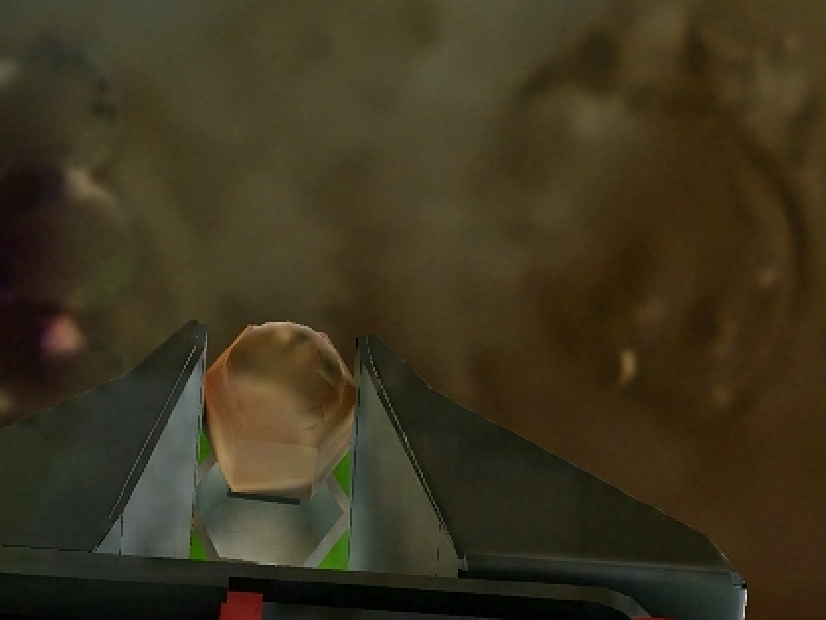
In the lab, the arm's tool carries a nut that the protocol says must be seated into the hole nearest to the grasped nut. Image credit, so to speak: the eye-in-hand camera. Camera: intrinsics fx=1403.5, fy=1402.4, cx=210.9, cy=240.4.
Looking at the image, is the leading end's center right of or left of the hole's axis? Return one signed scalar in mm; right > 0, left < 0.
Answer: +0.3
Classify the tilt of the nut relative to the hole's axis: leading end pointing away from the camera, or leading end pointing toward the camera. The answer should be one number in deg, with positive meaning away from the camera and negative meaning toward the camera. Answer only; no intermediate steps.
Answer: +8
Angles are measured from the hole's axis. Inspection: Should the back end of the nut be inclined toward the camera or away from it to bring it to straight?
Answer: The back end should be inclined 8° away from the camera.
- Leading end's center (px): (276, 442)
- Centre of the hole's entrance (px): (265, 503)
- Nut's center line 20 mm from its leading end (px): (285, 356)
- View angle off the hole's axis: 36°
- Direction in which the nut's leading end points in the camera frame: [-0.02, 0.63, 0.78]
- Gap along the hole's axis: 13.7 mm
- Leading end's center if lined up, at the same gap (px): (273, 441)
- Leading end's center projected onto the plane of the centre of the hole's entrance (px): (267, 505)
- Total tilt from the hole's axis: 8°
